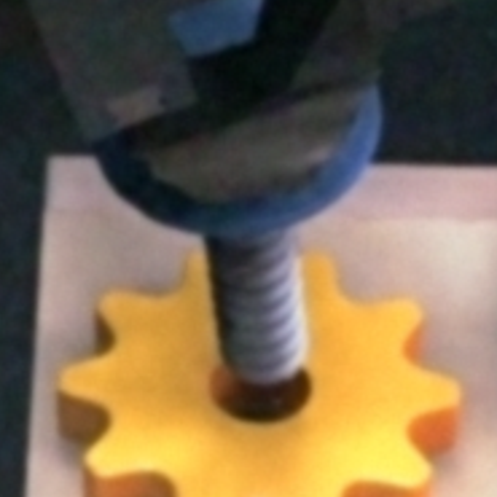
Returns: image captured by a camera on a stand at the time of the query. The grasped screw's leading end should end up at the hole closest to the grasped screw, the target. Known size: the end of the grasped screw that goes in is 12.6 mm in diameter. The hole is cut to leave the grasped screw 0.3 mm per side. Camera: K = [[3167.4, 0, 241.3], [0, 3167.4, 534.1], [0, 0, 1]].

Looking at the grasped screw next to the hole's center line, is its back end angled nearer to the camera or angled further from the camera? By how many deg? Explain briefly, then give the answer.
If it were straight, the grasped screw would be seen about 45° from end-on
It's seen about 36° from end-on
Its back end leans 45 - 36 = 9° nearer to the camera, so its bottom points further from the camera
Answer: Nearer, 9°
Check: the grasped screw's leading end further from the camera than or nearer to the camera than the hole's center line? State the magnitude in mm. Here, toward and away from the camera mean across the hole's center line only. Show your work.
Bottom at (262, 353), hole at (260, 385)
Gap along the axis ≈ 6.3 mm
Pushed straight in, it lands at (261, 387)
Its miss has a component of 1.7 px nearer to the camera
Scale that way ≈ 5.44 px/mm
Offset = 1.7 / 5.44 = 0.3 mm
Answer: Nearer, 0.3 mm
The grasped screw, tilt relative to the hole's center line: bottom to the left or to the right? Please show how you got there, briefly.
Bottom at (262, 353)
30 mm back along its center line: (244, 209)
If it were straight, that would be at (272, 181)
The difference has a component of 25.7 px to the left
At about 8.15 px/mm, that's 25.7 / 8.15 = 3.2 mm
Its back end leans asin(3.2 / 30) = 6° that way, so its bottom points to the right
Answer: Right
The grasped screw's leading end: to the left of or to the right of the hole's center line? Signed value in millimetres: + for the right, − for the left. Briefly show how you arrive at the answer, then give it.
Bottom at (262, 353), hole at (260, 385)
Gap along the axis ≈ 6.3 mm
Pushed straight in, it lands at (261, 387)
Its miss has a component of 1.1 px to the right
Scale that way ≈ 7.59 px/mm
Offset = 1.1 / 7.59 = 0.1 mm
Answer: 0.1
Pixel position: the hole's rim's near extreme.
(258, 422)
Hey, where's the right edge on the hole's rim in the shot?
(311, 388)
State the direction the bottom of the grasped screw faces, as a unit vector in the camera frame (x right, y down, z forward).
[0.08, 0.54, 0.84]
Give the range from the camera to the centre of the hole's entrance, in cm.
41.8 cm
